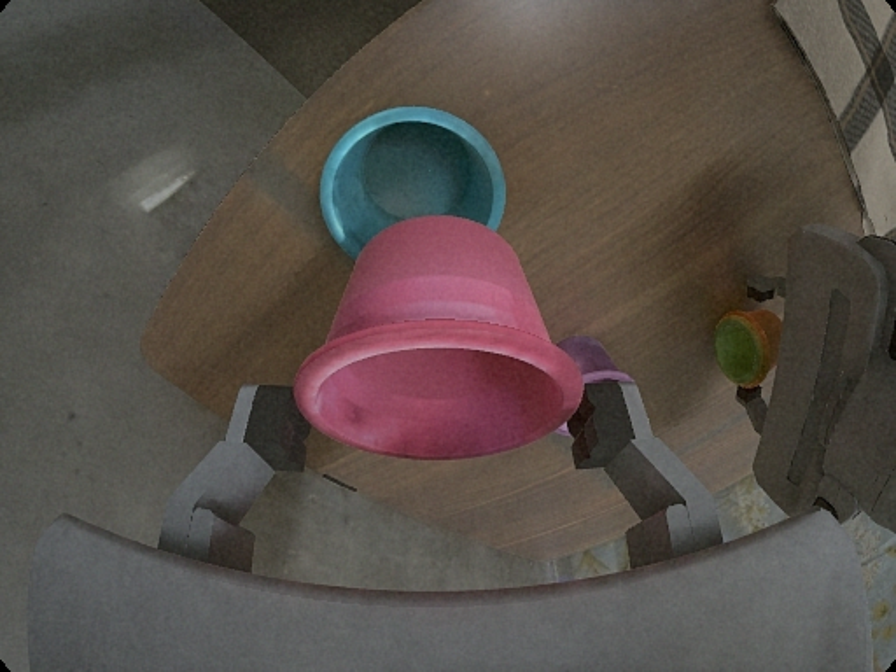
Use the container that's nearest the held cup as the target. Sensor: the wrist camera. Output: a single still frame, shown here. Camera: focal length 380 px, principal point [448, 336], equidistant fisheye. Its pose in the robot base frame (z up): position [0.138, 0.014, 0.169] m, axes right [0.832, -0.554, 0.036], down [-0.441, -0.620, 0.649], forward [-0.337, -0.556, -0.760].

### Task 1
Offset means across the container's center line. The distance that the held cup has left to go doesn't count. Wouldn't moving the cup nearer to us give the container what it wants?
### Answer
Yes

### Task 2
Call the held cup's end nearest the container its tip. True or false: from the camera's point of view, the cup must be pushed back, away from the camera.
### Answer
False

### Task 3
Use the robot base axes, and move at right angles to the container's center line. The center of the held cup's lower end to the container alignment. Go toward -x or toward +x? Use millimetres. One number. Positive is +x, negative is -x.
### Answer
-1.6

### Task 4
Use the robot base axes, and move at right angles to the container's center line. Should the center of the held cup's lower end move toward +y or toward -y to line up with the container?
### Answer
+y

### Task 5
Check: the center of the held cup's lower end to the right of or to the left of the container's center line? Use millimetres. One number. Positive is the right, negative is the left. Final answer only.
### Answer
10.4

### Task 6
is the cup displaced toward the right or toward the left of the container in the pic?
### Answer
toward the right

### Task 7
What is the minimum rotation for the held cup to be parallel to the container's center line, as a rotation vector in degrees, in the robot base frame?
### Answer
[-11, 8, 0]

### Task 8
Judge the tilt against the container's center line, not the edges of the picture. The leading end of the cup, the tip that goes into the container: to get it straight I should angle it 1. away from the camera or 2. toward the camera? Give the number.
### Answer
1

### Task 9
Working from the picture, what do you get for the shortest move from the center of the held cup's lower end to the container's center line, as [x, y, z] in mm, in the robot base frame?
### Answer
[-1.6, 14.8, 0.0]

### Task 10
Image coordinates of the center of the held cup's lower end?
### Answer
[437, 281]

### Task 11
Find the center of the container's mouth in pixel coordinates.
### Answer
[411, 201]

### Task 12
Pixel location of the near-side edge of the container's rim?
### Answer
[415, 120]

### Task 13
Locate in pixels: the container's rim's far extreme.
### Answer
[409, 270]

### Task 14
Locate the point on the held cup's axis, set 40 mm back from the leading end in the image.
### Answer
[438, 395]

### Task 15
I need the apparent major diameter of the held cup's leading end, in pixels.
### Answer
166 px

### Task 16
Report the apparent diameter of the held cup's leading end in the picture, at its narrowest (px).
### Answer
118 px

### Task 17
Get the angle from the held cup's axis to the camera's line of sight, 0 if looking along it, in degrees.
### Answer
45°

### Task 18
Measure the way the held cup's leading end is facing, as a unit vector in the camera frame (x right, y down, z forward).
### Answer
[-0.02, -0.81, 0.59]

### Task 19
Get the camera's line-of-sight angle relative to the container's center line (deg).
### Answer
20°

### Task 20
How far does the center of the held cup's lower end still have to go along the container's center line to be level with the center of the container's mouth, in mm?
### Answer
42.3 mm

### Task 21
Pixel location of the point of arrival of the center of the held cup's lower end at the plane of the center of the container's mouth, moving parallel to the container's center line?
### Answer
[436, 226]
